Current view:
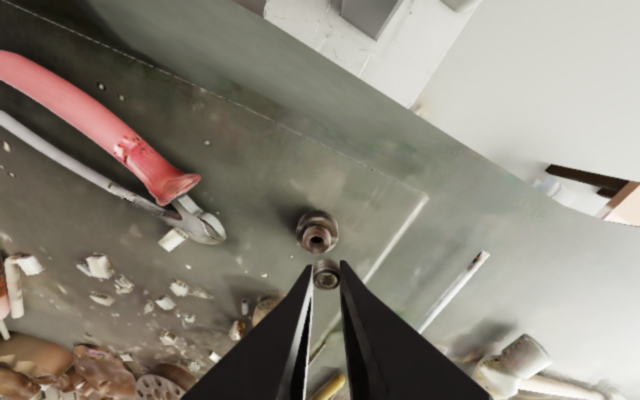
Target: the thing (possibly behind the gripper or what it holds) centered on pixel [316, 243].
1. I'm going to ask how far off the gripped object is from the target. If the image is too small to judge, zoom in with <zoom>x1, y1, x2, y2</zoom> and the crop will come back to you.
<zoom>280, 190, 380, 290</zoom>
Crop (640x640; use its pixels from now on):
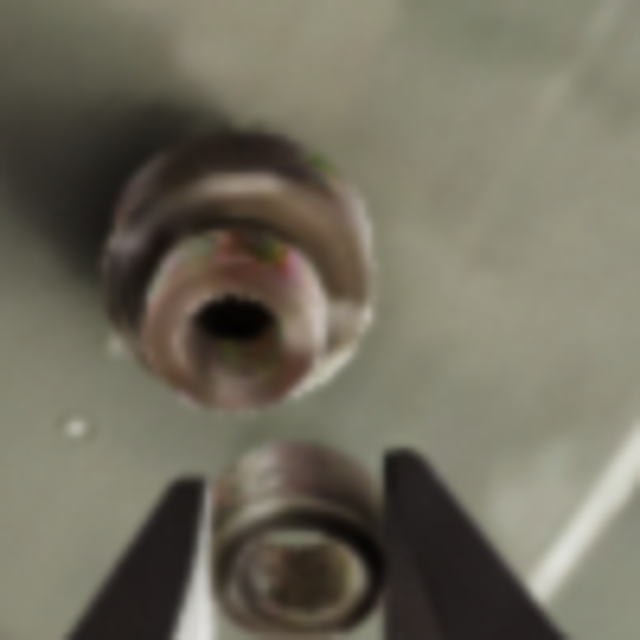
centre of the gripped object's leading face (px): (295, 505)
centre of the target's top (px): (233, 343)
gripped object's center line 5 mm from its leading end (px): (296, 546)
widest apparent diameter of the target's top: 181 px
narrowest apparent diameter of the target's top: 149 px
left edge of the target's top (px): (142, 339)
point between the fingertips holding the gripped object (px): (295, 517)
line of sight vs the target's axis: 35 degrees
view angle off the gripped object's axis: 43 degrees
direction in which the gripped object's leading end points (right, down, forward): [0.02, -0.41, 0.91]
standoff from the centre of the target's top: 20.6 mm
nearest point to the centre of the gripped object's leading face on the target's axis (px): (223, 478)
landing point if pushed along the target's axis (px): (295, 366)
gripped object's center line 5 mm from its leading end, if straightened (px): (295, 545)
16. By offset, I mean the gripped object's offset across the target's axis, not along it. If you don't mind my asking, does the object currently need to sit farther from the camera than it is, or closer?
closer
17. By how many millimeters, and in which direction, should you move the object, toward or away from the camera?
2.6 mm toward the camera
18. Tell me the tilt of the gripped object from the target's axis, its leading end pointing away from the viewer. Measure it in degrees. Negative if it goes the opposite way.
-1
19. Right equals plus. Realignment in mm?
-6.5 mm
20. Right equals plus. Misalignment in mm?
6.5 mm
